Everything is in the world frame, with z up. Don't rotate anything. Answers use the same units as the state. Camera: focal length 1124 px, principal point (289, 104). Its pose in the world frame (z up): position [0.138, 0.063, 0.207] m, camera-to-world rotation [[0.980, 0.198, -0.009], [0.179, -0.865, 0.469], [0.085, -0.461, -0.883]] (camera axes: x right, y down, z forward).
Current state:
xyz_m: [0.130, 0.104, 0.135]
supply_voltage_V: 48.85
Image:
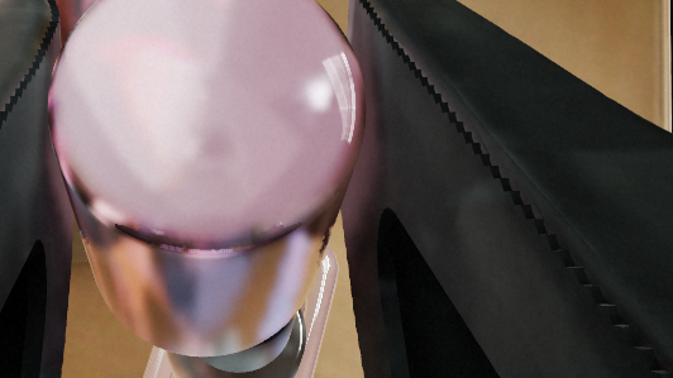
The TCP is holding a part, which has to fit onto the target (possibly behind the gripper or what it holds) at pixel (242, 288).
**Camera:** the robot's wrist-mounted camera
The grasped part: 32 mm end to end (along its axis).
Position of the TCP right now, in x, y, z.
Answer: [0.130, 0.104, 0.135]

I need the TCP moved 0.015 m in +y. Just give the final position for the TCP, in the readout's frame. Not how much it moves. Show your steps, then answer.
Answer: Now at [0.130, 0.104, 0.135]
Move by [0.000, 0.015, 0.000]
x: 0.130 + 0.000 = 0.130
y: 0.104 + 0.015 = 0.119
z: 0.135 + 0.000 = 0.135
Answer: [0.130, 0.119, 0.135]
